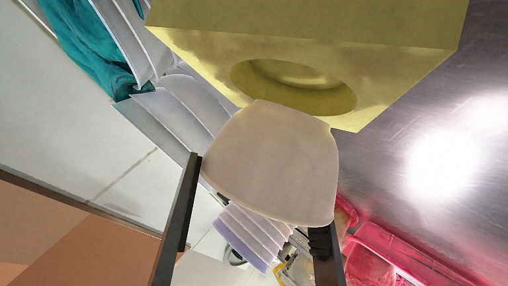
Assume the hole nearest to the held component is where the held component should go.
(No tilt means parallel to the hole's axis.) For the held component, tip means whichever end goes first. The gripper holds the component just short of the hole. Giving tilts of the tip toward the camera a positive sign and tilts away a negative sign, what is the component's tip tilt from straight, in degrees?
+10°
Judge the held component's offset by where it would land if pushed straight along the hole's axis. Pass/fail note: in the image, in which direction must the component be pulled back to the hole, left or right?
Left
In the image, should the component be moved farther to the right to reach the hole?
No
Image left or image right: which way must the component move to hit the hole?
Image left
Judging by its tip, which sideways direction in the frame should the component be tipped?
Left
